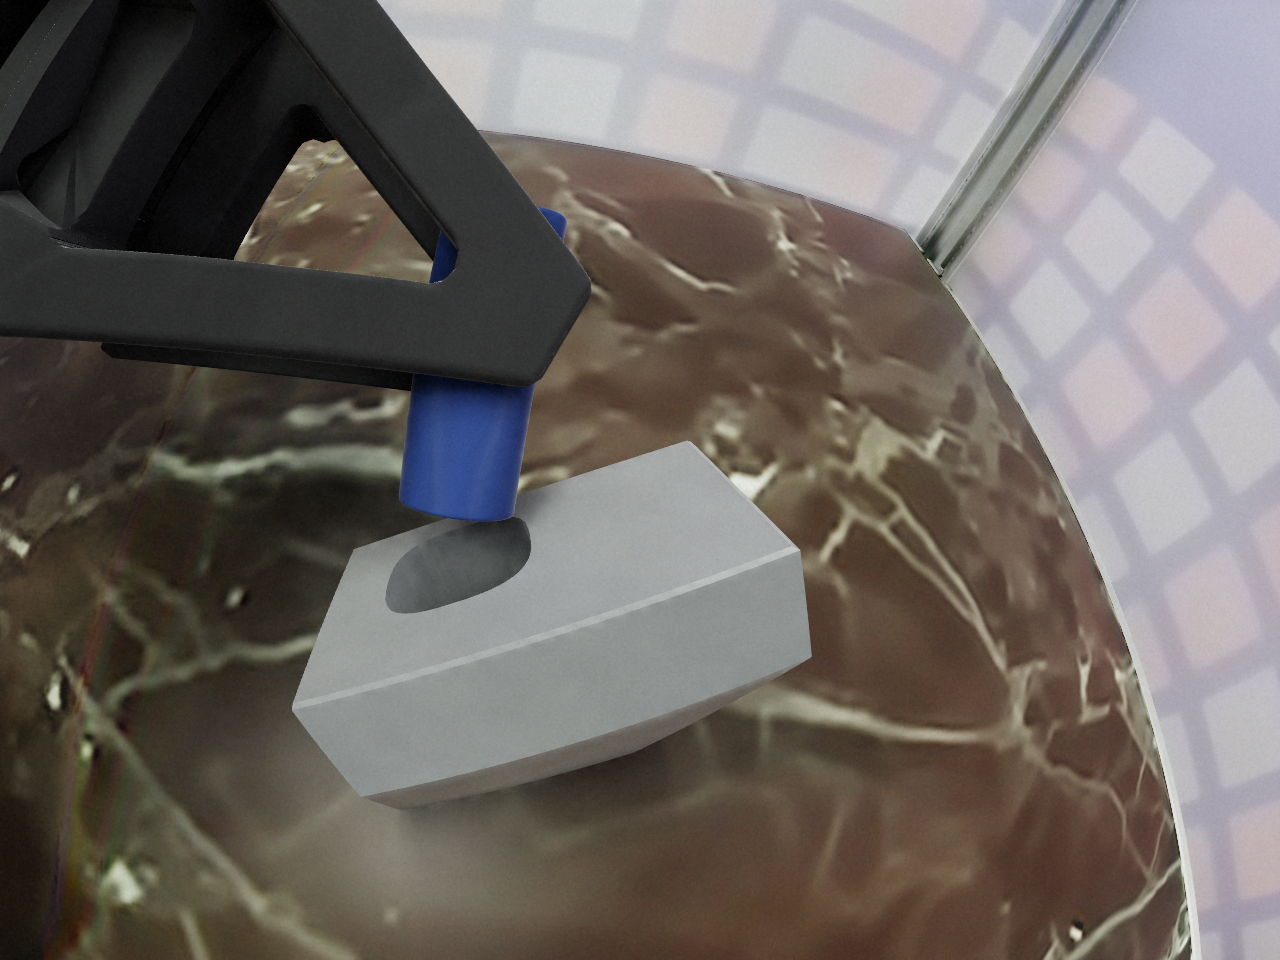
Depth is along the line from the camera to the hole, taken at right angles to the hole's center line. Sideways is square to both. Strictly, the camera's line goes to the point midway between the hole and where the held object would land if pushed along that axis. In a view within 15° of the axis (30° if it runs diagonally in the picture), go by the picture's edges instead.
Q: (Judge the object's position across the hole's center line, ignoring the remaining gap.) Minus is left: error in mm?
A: 3 mm

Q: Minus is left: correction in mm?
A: -3 mm

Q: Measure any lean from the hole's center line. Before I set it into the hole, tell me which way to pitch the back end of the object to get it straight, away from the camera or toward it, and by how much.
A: Toward the camera by 5.8°

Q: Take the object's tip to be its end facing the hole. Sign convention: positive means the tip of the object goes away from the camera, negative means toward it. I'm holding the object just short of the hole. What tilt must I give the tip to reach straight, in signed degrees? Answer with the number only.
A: 5.8

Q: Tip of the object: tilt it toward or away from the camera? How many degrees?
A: Away, 5.8°

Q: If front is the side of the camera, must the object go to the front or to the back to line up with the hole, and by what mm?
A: To the front, 1 mm.

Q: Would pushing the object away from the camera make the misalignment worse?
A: Yes

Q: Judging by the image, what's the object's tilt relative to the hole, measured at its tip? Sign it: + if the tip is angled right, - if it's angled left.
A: -29.3°
